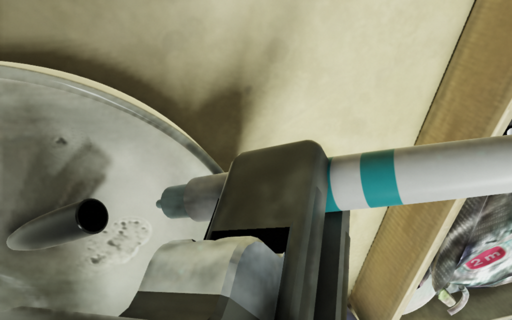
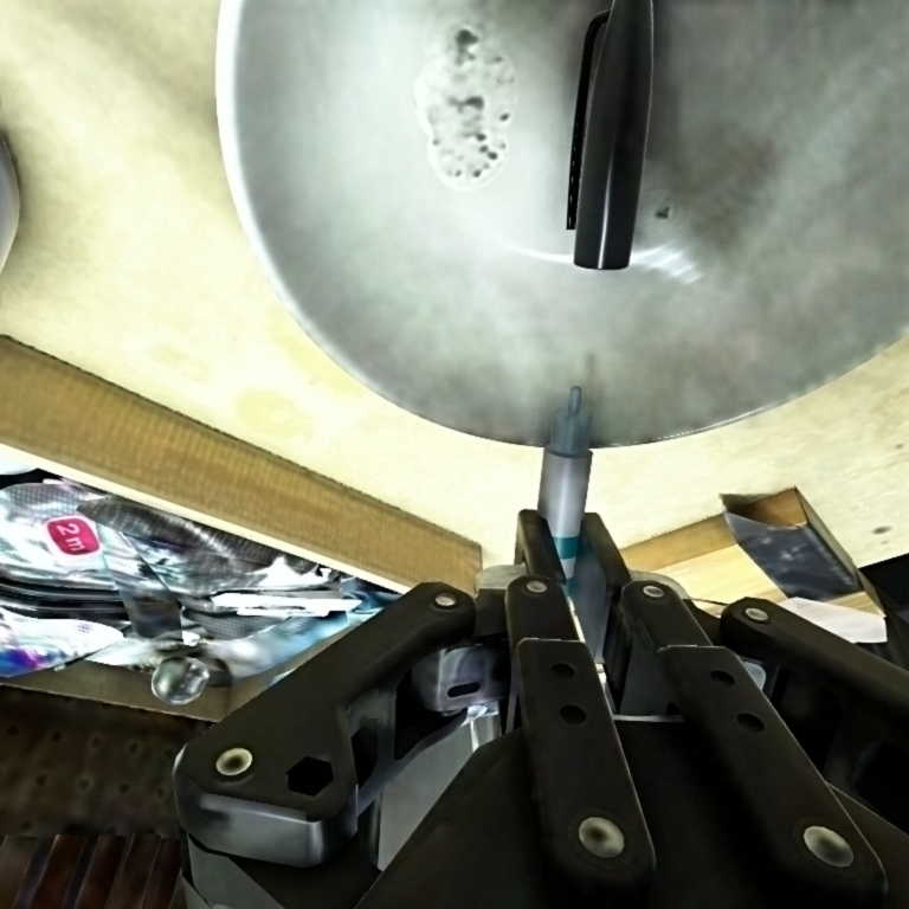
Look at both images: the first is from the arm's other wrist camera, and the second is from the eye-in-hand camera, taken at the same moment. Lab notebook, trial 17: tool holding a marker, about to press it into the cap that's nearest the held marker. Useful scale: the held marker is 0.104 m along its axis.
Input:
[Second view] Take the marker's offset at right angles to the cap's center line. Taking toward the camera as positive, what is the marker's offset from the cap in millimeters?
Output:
1.9 mm
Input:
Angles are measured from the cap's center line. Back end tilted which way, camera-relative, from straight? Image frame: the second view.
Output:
Toward the camera.
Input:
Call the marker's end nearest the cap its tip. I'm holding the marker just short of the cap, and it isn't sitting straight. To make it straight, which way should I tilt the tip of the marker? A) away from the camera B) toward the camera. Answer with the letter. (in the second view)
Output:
B
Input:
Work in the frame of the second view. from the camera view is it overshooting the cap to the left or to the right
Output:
to the left
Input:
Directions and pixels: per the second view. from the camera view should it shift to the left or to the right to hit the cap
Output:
to the right
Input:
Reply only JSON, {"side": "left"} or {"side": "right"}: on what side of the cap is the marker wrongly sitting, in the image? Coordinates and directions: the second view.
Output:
{"side": "left"}
